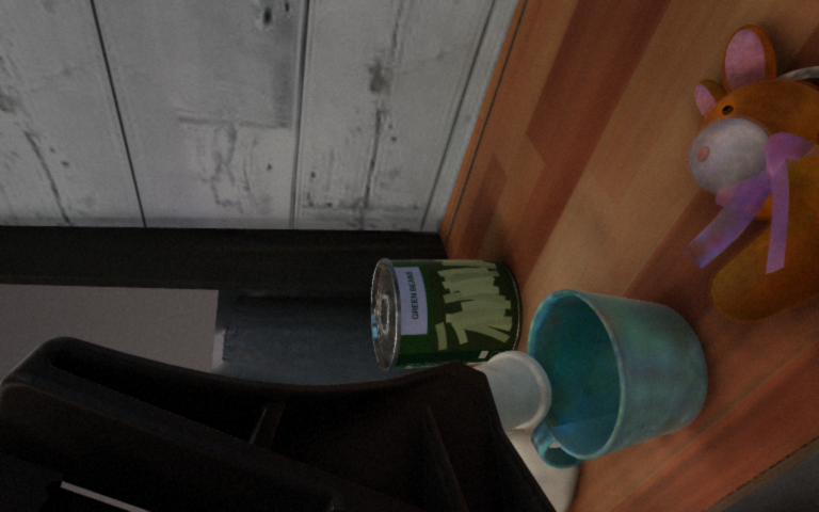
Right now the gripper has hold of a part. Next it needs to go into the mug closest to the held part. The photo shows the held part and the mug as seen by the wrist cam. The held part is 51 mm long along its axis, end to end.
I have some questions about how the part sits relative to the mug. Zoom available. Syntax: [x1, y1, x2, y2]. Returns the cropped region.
[420, 160, 770, 510]
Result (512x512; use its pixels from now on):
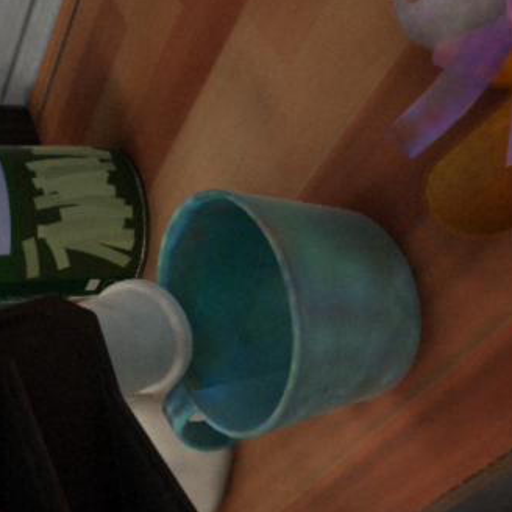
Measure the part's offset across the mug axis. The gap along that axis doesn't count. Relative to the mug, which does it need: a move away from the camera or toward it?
toward
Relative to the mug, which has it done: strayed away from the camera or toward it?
away
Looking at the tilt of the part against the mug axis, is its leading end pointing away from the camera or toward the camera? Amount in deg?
30 deg away
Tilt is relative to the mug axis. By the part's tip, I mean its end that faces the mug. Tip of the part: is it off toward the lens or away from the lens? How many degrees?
Away from the lens, 30°
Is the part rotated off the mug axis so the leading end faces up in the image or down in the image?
up
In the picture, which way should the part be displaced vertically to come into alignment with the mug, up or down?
Up
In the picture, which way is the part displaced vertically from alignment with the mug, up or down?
Down
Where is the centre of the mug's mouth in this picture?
(215, 309)
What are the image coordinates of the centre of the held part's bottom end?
(143, 333)
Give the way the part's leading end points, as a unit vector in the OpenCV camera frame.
[0.68, -0.01, 0.74]
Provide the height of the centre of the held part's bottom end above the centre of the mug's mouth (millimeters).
7.9
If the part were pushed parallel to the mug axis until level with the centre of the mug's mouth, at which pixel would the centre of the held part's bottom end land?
(169, 331)
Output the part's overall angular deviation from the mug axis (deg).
31
